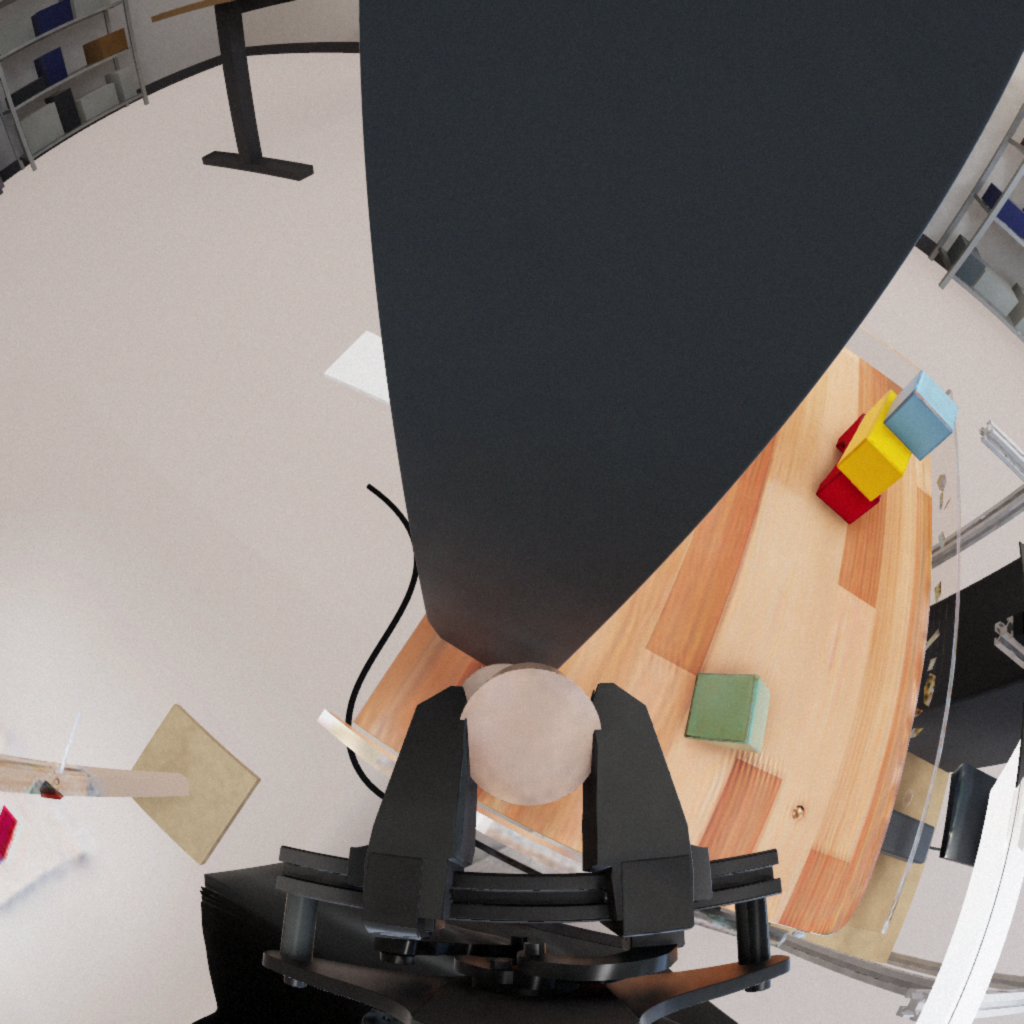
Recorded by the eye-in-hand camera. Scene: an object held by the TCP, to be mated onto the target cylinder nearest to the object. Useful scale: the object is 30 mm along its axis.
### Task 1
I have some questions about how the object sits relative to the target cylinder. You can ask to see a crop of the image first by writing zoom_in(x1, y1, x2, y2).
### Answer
zoom_in(420, 620, 660, 860)
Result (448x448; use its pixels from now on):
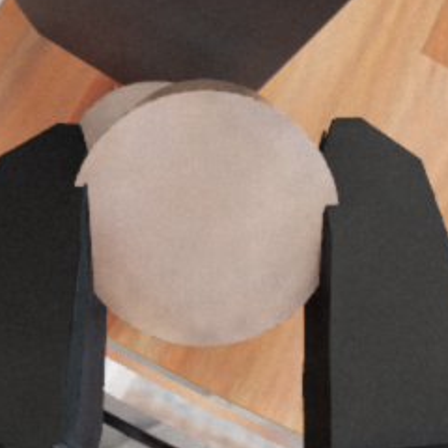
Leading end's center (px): x=204, y=181
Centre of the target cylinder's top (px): x=157, y=172
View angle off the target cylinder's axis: 7 deg
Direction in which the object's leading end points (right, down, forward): [0.03, 0.26, 0.97]
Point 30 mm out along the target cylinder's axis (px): x=179, y=152
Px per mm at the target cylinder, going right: 6.5

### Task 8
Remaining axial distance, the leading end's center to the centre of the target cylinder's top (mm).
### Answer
Unclear from nearly end-on: roughly 4 to 20 mm. A side view would help.
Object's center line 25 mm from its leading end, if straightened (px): x=235, y=164
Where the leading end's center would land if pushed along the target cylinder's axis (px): x=189, y=188
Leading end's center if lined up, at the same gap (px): x=167, y=162

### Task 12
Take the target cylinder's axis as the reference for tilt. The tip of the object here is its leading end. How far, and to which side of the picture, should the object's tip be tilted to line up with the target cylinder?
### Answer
8° to the left

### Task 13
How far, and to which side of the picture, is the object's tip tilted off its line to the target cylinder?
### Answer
8° to the right

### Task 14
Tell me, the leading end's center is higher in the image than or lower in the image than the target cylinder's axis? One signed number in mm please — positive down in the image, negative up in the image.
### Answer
+2.5

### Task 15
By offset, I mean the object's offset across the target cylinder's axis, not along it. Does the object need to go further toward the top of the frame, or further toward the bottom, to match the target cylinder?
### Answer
Further toward the top

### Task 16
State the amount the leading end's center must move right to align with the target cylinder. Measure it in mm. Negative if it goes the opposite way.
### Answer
-5.0

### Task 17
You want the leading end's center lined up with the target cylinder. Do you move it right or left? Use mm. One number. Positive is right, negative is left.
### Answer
-5.0

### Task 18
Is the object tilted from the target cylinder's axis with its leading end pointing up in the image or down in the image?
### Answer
Up

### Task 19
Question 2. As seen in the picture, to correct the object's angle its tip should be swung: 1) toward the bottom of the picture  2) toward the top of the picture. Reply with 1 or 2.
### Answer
1
